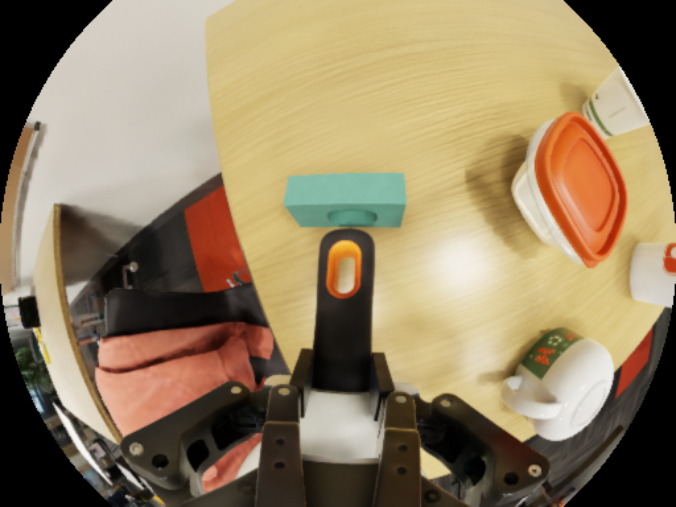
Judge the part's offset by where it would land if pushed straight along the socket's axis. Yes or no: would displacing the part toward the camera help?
No
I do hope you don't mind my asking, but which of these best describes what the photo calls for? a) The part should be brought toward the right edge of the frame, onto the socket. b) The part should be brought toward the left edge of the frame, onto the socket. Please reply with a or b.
a
